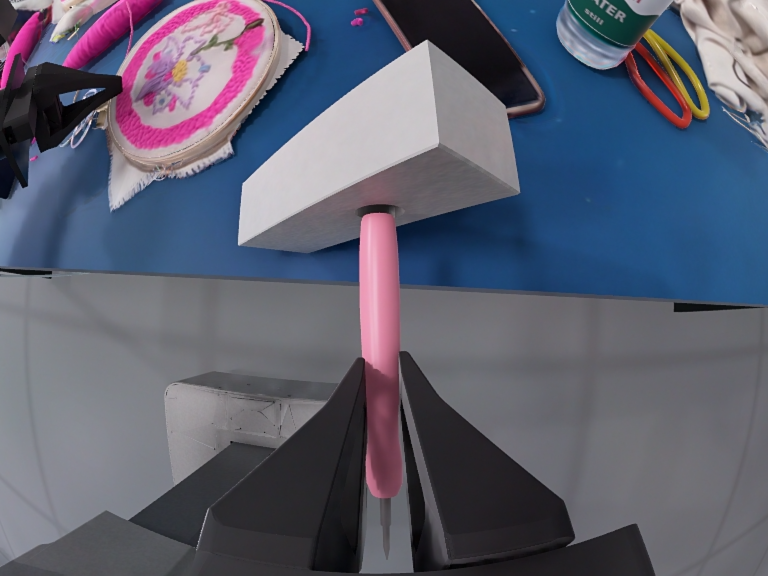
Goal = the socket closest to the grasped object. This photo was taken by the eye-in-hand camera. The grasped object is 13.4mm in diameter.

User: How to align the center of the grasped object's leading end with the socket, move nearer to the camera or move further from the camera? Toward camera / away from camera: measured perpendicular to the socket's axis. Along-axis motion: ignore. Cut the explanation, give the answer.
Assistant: Further
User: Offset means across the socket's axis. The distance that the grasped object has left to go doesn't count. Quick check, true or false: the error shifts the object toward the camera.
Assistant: True
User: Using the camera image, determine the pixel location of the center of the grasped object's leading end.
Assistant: [378, 217]
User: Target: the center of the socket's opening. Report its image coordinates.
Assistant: [379, 212]
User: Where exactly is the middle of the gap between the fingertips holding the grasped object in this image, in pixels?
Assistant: [382, 368]
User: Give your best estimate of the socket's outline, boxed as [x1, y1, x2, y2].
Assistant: [354, 204, 404, 219]
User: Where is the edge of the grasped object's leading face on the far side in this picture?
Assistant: [378, 221]
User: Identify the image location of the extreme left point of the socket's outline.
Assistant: [354, 212]
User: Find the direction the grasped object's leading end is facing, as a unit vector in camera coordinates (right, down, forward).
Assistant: [-0.02, -1.00, 0.07]
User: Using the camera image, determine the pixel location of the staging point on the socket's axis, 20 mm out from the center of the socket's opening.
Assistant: [380, 266]
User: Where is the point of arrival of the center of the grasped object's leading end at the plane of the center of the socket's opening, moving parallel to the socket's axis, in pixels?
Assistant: [377, 208]
